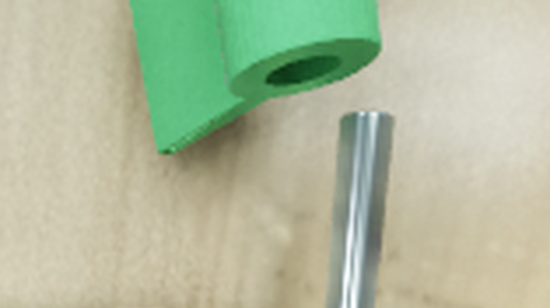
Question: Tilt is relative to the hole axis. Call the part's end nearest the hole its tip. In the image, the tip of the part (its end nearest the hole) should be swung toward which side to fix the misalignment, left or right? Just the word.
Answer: left
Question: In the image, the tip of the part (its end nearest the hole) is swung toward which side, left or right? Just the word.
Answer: right
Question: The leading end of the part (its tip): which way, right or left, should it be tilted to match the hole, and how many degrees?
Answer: Left, 12°
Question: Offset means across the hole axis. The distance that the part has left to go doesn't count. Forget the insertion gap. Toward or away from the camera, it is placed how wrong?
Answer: Too far away from the camera
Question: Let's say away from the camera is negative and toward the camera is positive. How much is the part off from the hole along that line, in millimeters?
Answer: -8.1 mm
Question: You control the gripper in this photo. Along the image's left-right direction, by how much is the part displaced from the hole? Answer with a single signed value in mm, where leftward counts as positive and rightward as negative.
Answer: -11.0 mm
